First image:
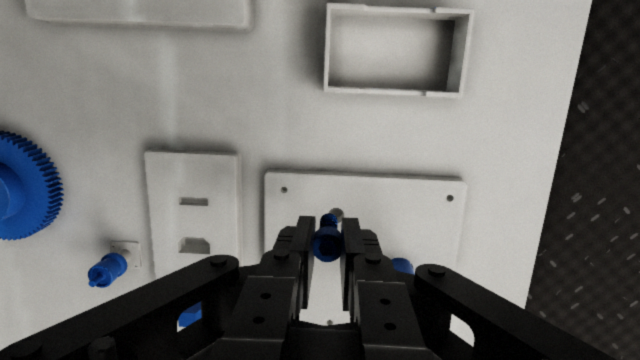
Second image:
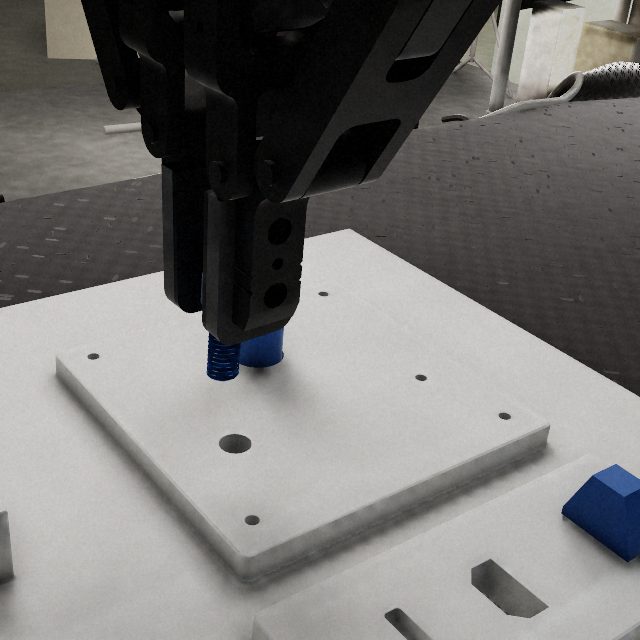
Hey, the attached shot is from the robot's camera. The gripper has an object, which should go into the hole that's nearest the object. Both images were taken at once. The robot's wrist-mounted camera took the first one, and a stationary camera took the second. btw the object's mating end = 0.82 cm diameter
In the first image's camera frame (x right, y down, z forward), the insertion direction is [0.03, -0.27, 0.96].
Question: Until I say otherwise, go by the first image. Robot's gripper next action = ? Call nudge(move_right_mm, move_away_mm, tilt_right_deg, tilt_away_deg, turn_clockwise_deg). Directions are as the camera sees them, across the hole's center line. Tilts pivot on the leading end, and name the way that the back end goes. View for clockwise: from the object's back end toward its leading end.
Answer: nudge(3.7, 7.8, 1, -1, 0)
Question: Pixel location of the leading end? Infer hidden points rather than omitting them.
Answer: (328, 221)
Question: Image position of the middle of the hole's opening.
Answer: (335, 215)
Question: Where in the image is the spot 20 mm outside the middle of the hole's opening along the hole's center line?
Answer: (336, 230)
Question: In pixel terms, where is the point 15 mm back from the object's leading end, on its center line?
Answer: (328, 234)
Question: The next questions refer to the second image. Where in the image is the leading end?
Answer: (222, 373)
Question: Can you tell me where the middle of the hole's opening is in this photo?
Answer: (235, 443)
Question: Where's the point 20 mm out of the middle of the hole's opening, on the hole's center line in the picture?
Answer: (238, 382)
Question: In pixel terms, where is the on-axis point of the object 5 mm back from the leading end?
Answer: (223, 357)
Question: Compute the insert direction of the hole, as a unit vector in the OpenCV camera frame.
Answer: [-0.08, 0.88, 0.48]
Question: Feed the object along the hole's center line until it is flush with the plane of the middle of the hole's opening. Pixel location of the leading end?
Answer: (219, 459)
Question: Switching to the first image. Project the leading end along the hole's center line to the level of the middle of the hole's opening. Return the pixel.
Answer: (329, 202)
